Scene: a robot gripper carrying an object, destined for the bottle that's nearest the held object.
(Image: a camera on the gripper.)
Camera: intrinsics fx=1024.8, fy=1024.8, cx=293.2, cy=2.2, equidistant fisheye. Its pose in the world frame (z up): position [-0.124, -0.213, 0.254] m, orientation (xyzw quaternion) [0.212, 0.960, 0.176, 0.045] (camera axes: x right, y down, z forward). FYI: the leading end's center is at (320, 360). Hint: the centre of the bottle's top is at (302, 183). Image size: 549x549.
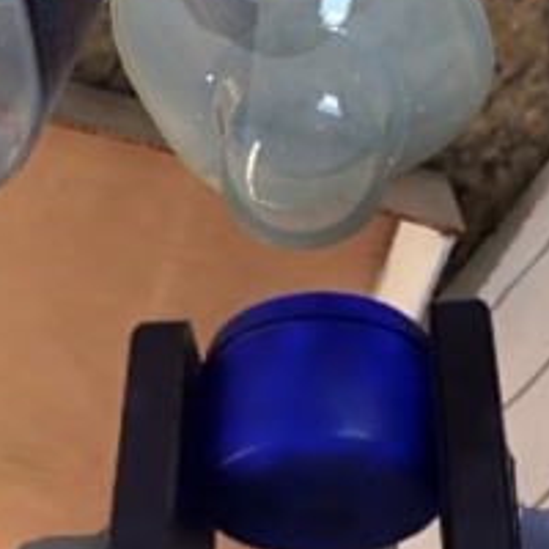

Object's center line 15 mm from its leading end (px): (321, 461)
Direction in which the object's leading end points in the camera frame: [0.01, -0.55, 0.83]
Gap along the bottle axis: 23.5 mm
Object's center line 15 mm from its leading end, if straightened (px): (321, 444)
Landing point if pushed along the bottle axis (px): (318, 253)
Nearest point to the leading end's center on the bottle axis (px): (302, 284)
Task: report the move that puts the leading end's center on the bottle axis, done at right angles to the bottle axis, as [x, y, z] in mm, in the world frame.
[-3.0, -11.9, 0.0]
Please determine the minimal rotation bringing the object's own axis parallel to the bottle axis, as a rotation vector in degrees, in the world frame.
[11, -5, 0]
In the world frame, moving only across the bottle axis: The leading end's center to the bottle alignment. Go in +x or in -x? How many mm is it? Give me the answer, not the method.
3.0 mm -x
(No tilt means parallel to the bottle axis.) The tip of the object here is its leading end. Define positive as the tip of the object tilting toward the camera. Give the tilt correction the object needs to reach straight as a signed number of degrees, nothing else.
-13
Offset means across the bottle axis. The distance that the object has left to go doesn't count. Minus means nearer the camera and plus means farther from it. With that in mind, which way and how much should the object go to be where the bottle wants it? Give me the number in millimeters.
-12.0 mm
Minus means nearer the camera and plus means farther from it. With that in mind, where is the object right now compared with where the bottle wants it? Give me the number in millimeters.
+12.0 mm
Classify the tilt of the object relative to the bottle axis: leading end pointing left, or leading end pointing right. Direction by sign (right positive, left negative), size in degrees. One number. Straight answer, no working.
0
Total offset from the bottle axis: 12.2 mm
